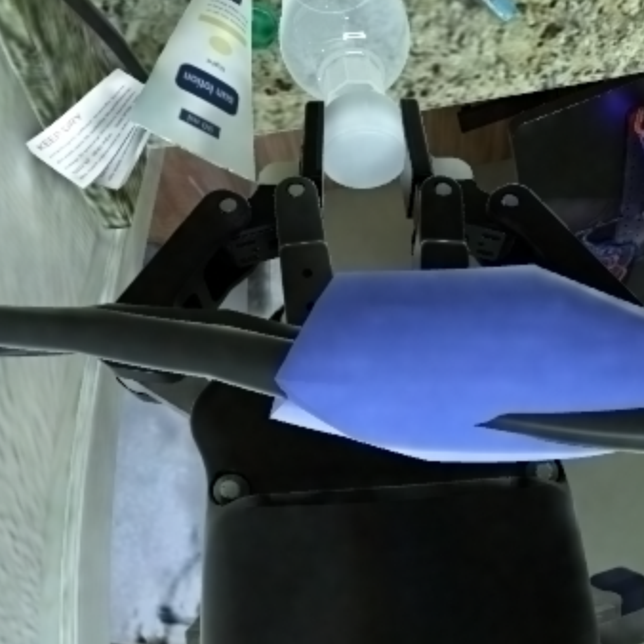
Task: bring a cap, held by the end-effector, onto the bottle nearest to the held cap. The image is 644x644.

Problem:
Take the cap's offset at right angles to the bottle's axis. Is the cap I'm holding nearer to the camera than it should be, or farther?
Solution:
It's nearer than it should be.
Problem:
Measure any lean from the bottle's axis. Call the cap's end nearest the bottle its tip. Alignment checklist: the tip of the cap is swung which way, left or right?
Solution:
right
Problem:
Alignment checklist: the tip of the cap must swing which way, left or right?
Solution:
left
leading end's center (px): (362, 123)
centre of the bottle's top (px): (355, 103)
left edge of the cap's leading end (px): (320, 128)
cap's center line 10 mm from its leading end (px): (363, 142)
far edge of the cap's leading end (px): (367, 152)
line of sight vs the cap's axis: 42°
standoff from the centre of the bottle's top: 18.4 mm
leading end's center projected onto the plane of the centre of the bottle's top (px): (356, 91)
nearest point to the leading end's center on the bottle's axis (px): (361, 135)
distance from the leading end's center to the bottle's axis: 6.0 mm
